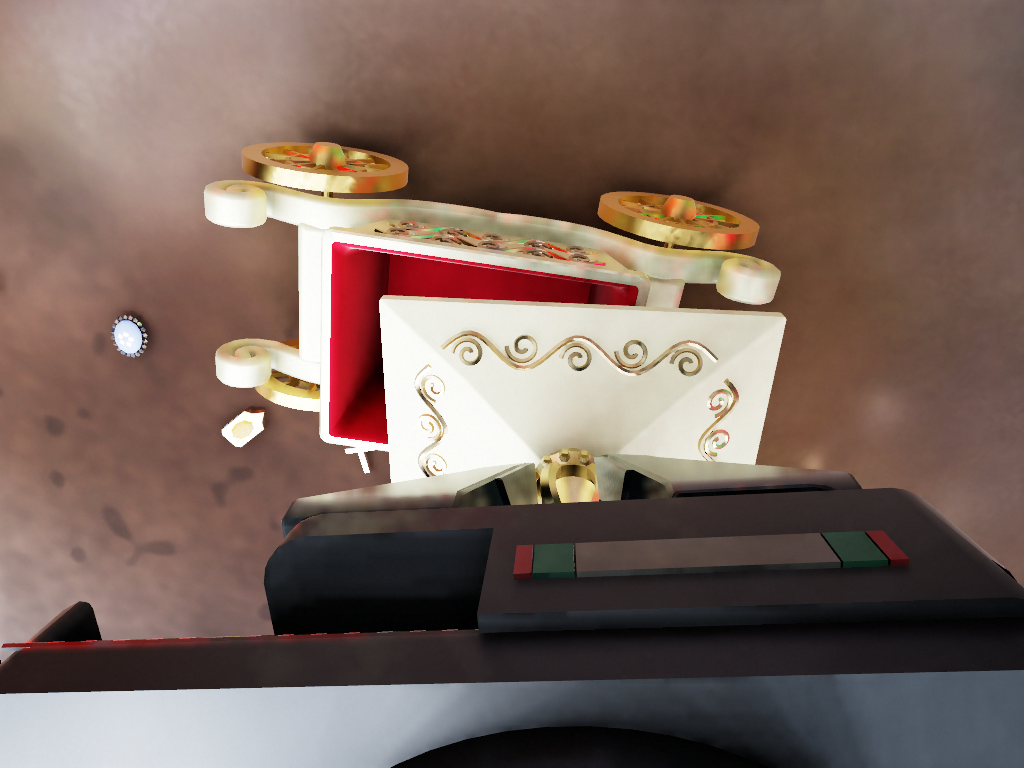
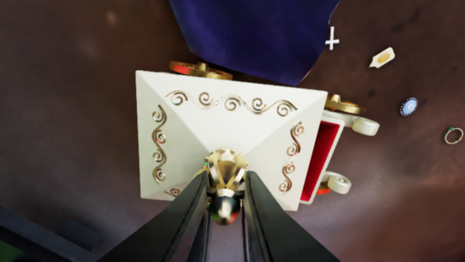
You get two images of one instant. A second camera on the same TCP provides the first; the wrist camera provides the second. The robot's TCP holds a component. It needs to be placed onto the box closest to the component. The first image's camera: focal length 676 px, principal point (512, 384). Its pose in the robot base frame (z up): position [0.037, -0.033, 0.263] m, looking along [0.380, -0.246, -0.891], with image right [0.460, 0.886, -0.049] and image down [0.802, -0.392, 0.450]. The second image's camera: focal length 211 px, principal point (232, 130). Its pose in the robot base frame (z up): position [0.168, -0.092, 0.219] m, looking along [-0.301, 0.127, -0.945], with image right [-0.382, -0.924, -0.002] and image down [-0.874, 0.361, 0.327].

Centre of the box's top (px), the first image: (473, 366)
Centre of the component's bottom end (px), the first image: (570, 437)
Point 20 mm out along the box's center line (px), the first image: (466, 398)
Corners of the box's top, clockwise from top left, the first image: (321, 226), (653, 277), (602, 484), (318, 442)
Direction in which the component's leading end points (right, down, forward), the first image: [0.06, -0.44, 0.90]
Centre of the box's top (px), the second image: (266, 153)
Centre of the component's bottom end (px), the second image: (226, 147)
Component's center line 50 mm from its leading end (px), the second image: (224, 205)
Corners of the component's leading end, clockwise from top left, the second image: (138, 70), (325, 91), (295, 207), (142, 194)
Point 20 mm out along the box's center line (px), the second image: (271, 168)
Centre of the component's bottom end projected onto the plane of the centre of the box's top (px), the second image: (227, 135)
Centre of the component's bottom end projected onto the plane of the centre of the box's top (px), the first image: (568, 401)
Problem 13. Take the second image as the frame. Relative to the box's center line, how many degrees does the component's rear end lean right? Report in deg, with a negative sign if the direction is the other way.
1
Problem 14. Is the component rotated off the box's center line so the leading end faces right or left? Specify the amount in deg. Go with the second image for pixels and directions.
Left, 1°
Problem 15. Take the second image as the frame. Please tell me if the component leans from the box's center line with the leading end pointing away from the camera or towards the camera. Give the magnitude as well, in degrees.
Towards, 1°
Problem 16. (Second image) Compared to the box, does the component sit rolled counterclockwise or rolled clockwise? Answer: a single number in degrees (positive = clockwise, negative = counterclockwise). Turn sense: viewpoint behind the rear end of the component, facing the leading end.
-7
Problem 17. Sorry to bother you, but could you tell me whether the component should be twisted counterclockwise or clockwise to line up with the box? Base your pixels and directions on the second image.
Clockwise
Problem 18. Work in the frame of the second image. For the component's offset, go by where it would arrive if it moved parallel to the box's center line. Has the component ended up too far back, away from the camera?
No
